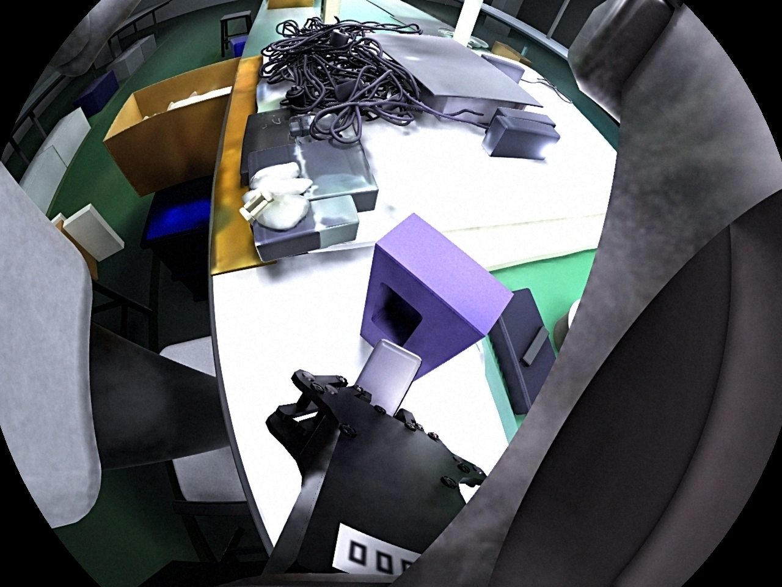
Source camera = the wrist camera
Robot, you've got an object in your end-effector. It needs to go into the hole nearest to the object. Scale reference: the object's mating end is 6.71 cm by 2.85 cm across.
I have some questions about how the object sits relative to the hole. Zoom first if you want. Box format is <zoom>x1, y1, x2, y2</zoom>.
<zoom>310, 220, 520, 430</zoom>
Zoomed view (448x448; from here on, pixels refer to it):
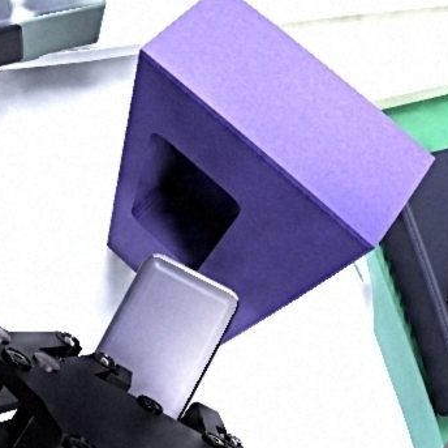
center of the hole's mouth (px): x=177, y=212
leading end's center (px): x=188, y=275
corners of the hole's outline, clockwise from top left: x=152, y=127, x=244, y=207, x=195, y=273, x=130, y=215
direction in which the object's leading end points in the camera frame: [0.46, -0.86, 0.22]
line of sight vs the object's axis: 87°
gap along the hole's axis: 13.5 mm
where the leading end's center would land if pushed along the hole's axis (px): x=215, y=245

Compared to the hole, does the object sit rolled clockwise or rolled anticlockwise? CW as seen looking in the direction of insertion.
clockwise

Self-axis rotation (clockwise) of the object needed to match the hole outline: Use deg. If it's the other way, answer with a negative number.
-3

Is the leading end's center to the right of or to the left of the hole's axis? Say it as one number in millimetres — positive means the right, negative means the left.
16.3

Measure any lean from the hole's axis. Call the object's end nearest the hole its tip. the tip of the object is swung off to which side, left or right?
left

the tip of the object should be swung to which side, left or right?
right

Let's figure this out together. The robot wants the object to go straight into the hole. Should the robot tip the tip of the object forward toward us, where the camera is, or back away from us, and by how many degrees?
Back away from us, 13 degrees.

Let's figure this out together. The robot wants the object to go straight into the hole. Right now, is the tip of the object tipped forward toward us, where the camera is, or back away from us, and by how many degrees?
Forward toward us, 13 degrees.
